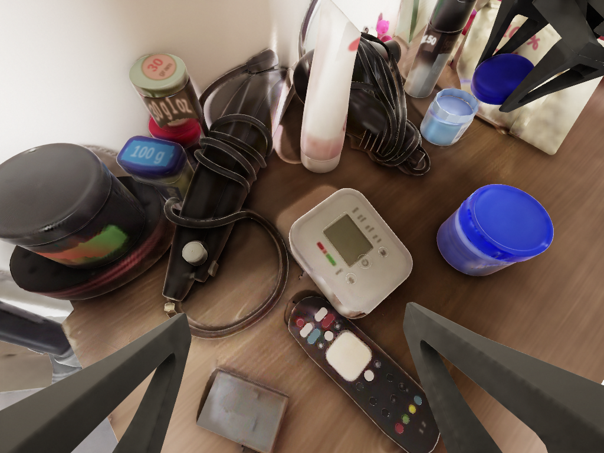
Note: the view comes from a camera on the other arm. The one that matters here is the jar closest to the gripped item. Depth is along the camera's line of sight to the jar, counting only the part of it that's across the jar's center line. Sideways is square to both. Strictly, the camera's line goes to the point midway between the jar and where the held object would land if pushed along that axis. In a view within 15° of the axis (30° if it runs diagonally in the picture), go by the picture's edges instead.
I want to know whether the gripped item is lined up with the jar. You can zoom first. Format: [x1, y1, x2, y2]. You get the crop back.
[420, 10, 570, 160]
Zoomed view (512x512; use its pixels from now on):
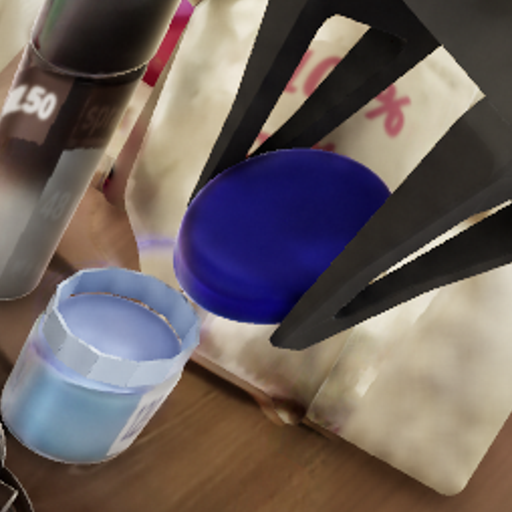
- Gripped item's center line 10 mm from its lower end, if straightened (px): (295, 224)
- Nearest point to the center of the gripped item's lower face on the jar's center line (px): (181, 223)
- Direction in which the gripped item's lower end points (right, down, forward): [0.33, 0.30, 0.90]

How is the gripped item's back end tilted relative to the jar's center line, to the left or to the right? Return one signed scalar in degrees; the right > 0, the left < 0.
-11

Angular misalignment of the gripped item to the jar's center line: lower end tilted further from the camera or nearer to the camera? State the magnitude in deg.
Further, 19°

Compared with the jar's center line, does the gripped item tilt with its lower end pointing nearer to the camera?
No
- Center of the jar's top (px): (127, 313)
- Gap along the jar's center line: 34.8 mm
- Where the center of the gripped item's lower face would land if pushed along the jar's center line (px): (210, 342)
